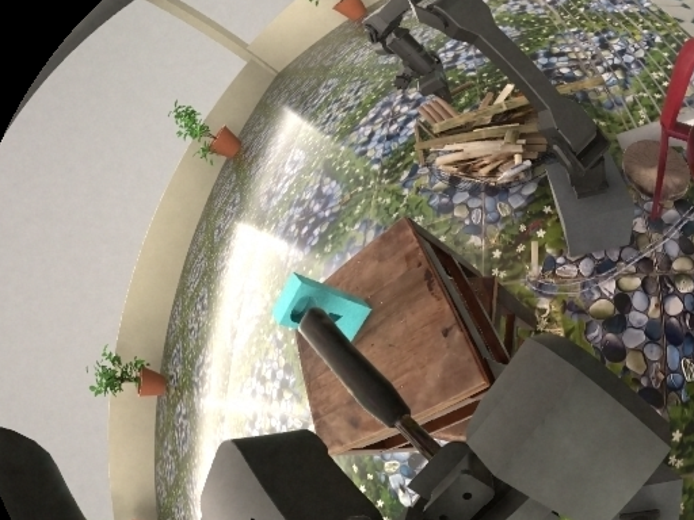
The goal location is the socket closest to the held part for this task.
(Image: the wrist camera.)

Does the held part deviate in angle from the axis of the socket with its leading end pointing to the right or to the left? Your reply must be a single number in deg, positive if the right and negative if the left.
-2
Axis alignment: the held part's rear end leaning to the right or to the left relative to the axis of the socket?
Right
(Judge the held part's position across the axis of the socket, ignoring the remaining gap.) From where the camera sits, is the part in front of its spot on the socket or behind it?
in front
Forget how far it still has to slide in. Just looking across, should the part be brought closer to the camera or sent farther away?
farther away
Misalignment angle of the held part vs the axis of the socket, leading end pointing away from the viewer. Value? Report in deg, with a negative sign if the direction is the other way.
-1
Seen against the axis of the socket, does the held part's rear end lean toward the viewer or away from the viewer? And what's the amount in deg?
1 deg away
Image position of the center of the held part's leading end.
[310, 319]
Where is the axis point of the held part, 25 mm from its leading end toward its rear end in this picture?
[323, 335]
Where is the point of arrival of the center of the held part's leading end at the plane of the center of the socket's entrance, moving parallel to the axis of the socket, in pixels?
[300, 306]
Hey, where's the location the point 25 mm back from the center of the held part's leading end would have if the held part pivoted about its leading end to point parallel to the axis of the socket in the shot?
[322, 335]
